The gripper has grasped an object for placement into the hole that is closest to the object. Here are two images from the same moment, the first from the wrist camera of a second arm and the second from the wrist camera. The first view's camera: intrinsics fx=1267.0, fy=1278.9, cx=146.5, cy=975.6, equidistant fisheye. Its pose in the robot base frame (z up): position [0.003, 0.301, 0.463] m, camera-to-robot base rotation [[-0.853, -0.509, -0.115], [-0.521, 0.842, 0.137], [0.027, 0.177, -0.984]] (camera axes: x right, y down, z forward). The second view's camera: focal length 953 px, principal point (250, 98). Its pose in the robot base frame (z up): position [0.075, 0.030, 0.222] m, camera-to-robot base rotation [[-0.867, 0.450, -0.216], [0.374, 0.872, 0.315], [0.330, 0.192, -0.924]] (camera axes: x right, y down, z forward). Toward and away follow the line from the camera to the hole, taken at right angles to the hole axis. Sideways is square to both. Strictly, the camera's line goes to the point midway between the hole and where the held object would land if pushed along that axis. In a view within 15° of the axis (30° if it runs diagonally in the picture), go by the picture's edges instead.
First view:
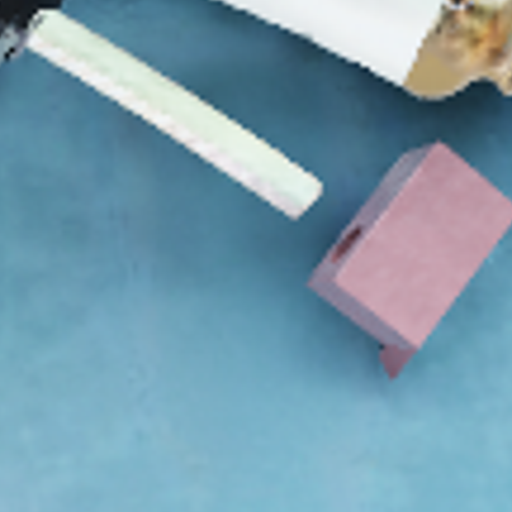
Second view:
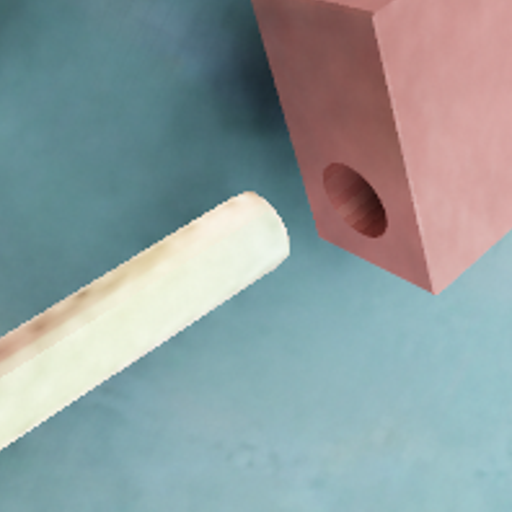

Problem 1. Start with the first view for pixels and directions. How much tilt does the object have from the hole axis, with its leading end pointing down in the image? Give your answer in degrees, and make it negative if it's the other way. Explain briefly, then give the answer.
Leading end at (310, 203)
50 mm back along its center line: (186, 118)
If it were straight, that would be at (188, 115)
The difference has a component of 3.6 px down in the image
At about 2.94 px/mm, that's 3.6 / 2.94 = 1.2 mm
Its tail end leans asin(1.2 / 50) = 1° that way, so its leading end points up in the image
=> -1
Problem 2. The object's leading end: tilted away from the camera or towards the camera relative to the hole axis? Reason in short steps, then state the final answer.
If it were straight, the object would be seen about 81° from end-on
It's seen about 87° from end-on
Its tail end leans 87 - 81 = 6° away from the camera, so its leading end points towards the camera
=> Towards
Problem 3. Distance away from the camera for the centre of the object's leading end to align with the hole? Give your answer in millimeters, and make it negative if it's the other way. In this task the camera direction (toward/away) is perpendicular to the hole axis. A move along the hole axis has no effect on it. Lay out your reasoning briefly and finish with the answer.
The first view: leading end at (310, 203), hole at (345, 244)
The second view: leading end at (270, 221), hole at (354, 200)
Let g be the gap along the axis, d the offset away from the first view's camera, and s the offset downward in the first view
s ≈ -3.9 mm
In the first view it looks 18.1 mm out along the axis: 0.98 g + 0.2 d = 18.1
In the second view it looks -6.5 mm across the axis (down is positive): -0.83 d + 0.56 s = -6.5
Solving: g = 17.4 mm, d = 5.2 mm
=> -5.2
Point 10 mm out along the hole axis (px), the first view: (322, 226)
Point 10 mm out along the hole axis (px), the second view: (318, 228)
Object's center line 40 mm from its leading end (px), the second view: (87, 337)
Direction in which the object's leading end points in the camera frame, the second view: [0.80, -0.46, 0.38]
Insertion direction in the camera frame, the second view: [0.74, -0.49, 0.47]
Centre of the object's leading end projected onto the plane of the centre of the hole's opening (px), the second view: (334, 173)
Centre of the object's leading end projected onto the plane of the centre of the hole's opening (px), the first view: (350, 234)
